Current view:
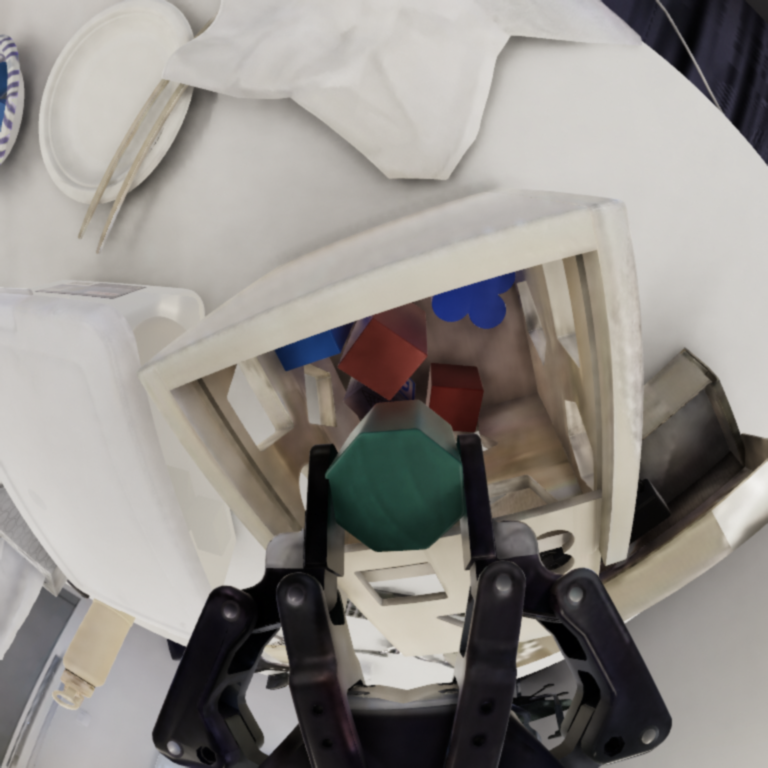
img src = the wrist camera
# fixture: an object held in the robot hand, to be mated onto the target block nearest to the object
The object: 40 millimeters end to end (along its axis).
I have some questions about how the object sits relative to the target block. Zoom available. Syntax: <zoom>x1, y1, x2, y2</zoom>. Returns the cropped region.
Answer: <zoom>280, 240, 610, 570</zoom>
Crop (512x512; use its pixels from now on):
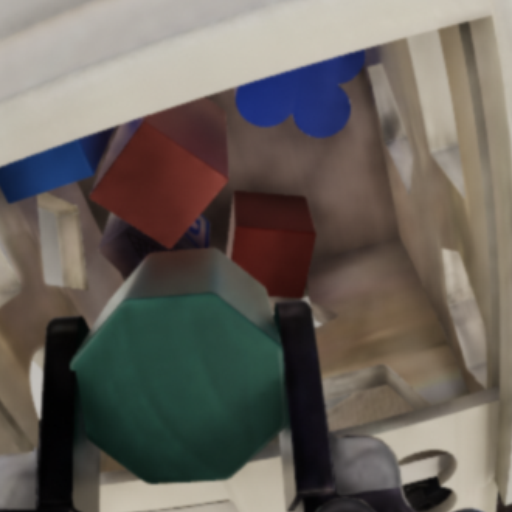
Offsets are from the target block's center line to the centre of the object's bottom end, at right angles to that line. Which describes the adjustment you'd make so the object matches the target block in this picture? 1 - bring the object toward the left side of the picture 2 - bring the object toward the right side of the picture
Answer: 1
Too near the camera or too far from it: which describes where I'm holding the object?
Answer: Too far from it.
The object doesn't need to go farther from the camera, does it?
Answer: No, it doesn't.
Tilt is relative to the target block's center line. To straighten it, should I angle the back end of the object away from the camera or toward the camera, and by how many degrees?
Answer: Away from the camera, 20 degrees
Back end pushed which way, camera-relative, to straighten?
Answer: Away from the camera.
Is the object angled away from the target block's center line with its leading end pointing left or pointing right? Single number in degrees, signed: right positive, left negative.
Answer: 3
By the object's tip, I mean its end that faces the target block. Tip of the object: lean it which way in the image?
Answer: Left
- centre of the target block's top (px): (157, 189)
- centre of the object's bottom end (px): (189, 326)
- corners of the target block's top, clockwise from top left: (142, 120), (231, 180), (170, 251), (86, 198)
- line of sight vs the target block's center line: 27°
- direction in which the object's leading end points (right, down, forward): [0.10, -0.16, 0.98]
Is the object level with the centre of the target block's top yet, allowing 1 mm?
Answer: no
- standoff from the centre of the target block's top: 39 mm
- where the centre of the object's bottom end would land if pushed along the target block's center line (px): (195, 242)
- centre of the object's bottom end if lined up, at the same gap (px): (141, 265)
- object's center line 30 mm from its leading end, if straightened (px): (182, 419)
